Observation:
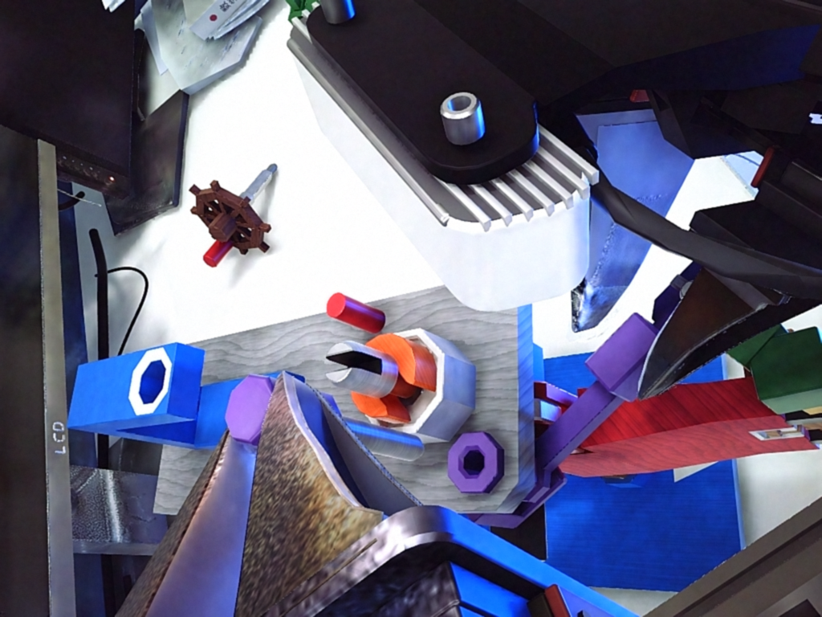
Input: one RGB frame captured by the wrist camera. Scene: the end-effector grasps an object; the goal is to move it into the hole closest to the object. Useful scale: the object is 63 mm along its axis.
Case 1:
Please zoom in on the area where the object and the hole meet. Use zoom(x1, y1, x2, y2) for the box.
zoom(320, 367, 570, 617)
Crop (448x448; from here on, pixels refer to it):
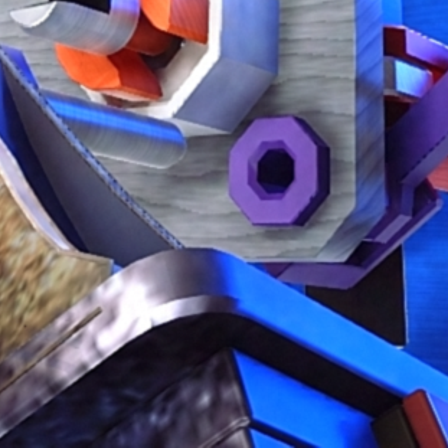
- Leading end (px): (176, 147)
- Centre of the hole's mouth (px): (271, 170)
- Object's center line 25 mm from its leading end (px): (75, 123)
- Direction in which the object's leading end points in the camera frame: [0.56, 0.29, 0.78]
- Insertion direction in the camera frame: [0.61, 0.28, 0.74]
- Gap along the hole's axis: 30 mm
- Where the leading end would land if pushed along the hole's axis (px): (283, 172)
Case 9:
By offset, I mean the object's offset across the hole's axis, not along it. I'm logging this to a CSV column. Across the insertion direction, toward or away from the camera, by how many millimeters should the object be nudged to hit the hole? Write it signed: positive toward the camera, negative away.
-2
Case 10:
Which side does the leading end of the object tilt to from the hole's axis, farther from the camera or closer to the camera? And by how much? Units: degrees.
Farther, 4 degrees
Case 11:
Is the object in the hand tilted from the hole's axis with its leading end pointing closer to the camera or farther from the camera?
Farther
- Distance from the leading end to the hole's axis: 2 mm
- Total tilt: 4 degrees
